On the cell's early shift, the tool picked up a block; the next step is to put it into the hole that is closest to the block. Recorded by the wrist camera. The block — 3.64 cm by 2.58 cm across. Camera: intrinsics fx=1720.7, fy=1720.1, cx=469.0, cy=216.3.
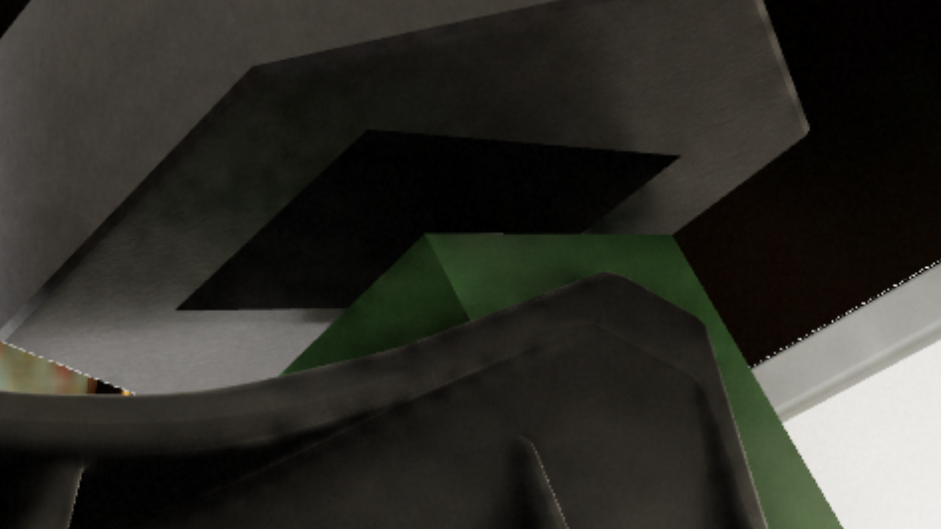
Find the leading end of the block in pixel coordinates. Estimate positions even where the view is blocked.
(473, 310)
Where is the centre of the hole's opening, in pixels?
(436, 230)
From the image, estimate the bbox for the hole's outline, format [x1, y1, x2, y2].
[173, 129, 681, 310]
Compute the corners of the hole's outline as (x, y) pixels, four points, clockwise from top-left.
(173, 310), (367, 129), (681, 155), (488, 306)
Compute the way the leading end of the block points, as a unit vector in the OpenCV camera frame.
[-0.43, -0.81, 0.39]
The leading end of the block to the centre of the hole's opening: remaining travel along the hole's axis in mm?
3.9 mm
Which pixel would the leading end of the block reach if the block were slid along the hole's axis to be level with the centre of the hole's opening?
(459, 275)
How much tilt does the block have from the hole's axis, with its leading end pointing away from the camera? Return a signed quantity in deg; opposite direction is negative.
1
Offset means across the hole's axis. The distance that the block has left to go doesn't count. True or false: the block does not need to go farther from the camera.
True
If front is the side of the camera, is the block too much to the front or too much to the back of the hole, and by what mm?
Too much to the back, 13.0 mm.
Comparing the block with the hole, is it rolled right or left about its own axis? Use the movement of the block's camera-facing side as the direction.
right
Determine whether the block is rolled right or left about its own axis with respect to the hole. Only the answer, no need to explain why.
right
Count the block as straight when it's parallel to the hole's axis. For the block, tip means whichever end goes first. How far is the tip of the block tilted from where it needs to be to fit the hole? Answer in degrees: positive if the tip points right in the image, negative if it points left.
-5°
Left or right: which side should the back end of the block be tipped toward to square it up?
Left
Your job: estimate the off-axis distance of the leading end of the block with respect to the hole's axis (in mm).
13.0
